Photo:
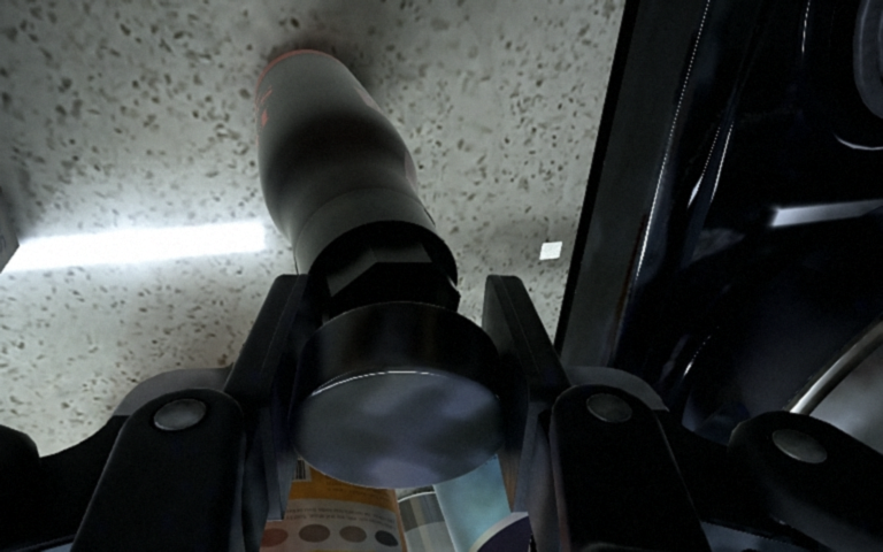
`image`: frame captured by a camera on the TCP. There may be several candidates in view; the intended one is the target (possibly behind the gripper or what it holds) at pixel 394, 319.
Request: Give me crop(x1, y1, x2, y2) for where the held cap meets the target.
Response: crop(190, 120, 590, 520)
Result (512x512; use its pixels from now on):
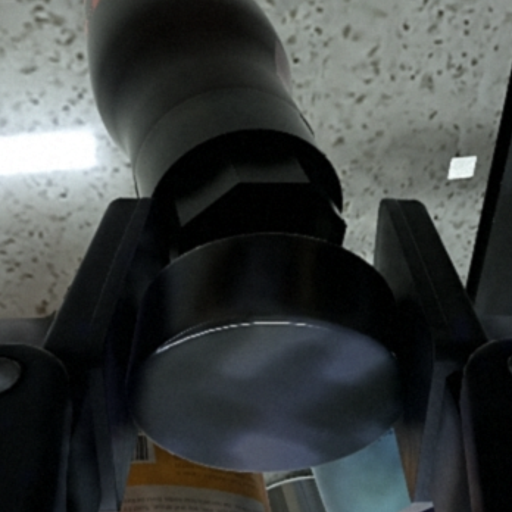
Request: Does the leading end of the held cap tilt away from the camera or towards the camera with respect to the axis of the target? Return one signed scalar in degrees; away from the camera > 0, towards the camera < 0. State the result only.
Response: -5
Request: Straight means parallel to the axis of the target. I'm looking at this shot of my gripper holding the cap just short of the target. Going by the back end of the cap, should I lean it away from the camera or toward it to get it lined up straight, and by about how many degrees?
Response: Toward the camera, 5°
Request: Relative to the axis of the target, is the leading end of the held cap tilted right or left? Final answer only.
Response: Right
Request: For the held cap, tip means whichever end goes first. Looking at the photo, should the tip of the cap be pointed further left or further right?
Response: It should be pointed further left.
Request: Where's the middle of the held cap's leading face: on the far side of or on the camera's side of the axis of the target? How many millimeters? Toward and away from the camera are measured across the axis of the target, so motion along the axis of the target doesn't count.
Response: Camera's side, 3.3 mm
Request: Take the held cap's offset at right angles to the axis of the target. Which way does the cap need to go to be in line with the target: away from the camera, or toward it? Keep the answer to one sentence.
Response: It needs to go away from the camera.
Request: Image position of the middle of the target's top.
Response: [262, 255]
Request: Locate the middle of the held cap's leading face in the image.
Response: [269, 320]
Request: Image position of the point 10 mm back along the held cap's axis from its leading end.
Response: [269, 388]
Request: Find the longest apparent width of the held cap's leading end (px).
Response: 257 px
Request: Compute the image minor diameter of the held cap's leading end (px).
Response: 163 px
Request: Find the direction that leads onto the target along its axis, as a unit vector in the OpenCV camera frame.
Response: [-0.30, -0.52, 0.80]
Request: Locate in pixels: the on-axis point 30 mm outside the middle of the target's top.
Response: [322, 405]
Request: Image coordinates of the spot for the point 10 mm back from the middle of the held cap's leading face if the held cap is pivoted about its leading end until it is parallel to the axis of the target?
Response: [290, 377]
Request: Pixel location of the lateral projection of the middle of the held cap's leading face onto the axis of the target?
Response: [292, 330]
